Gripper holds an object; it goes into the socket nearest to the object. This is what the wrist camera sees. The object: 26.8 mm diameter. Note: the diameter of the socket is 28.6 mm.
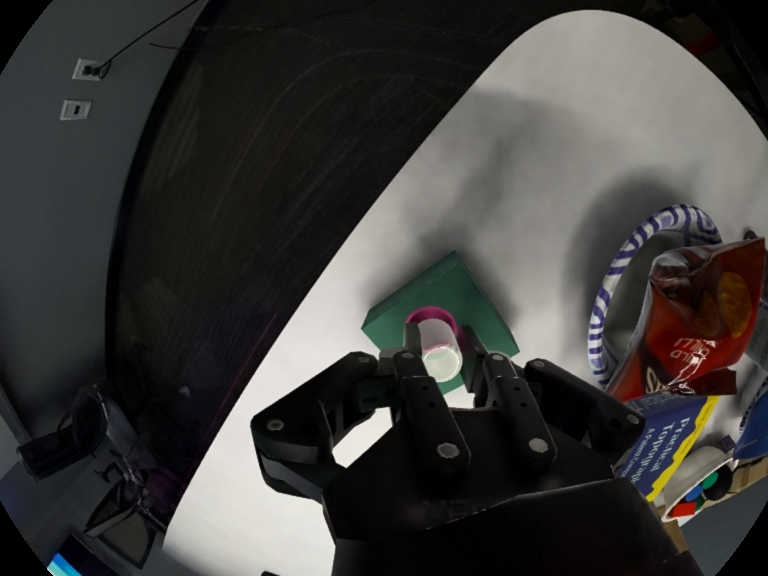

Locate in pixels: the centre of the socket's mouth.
(430, 330)

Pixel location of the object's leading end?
(432, 339)

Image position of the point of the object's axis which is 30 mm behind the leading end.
(439, 359)

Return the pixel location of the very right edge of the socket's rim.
(453, 330)

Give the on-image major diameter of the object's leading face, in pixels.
44 px

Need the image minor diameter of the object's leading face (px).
41 px

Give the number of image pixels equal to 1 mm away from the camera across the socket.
1.4

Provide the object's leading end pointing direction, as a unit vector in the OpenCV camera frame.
[0.02, -0.18, 0.98]

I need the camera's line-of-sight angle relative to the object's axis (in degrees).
21 degrees

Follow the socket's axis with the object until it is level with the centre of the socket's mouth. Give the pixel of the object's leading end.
(432, 336)

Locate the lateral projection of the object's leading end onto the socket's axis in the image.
(430, 333)

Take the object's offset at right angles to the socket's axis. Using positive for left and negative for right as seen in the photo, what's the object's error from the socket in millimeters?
-1.0 mm

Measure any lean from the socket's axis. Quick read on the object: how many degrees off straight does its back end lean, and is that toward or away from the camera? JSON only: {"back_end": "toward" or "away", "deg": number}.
{"back_end": "toward", "deg": 11}

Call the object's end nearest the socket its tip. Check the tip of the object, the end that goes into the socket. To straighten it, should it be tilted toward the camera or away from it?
Toward the camera

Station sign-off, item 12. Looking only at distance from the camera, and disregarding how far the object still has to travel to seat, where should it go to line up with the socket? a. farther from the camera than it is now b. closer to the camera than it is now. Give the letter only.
b

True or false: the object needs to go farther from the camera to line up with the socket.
False

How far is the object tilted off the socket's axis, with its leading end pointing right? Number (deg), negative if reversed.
-8

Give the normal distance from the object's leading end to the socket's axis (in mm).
4.3 mm
